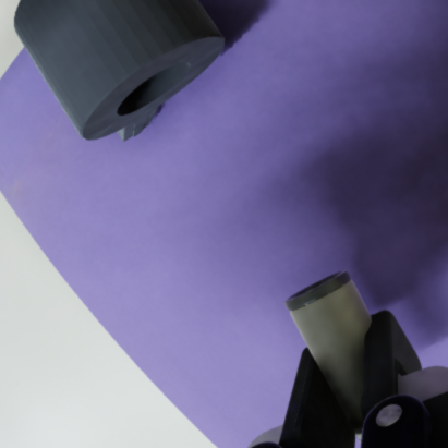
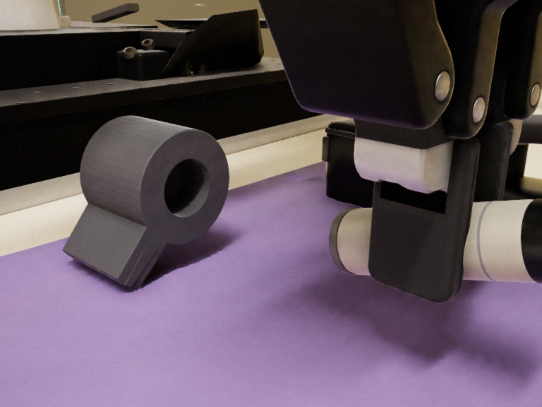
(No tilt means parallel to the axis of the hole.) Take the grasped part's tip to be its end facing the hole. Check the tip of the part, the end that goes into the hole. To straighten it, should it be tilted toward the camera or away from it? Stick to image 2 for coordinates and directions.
Toward the camera
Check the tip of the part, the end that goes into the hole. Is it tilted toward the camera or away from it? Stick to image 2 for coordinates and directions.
Away from it
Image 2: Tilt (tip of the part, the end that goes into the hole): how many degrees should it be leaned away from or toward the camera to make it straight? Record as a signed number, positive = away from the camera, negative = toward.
-8.4°
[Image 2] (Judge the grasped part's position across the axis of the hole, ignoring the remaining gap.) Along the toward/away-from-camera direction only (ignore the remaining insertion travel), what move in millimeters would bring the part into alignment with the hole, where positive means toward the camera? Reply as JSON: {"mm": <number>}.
{"mm": 5.4}
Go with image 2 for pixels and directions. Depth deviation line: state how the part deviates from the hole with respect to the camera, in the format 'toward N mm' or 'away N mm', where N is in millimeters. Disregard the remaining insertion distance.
away 5.4 mm
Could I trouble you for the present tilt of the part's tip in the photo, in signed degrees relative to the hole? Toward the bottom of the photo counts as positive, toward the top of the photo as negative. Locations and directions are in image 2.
+14.3°
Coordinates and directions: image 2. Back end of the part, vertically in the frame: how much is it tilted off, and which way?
14.3°, up
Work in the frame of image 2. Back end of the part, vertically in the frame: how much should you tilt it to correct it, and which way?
14.3°, down
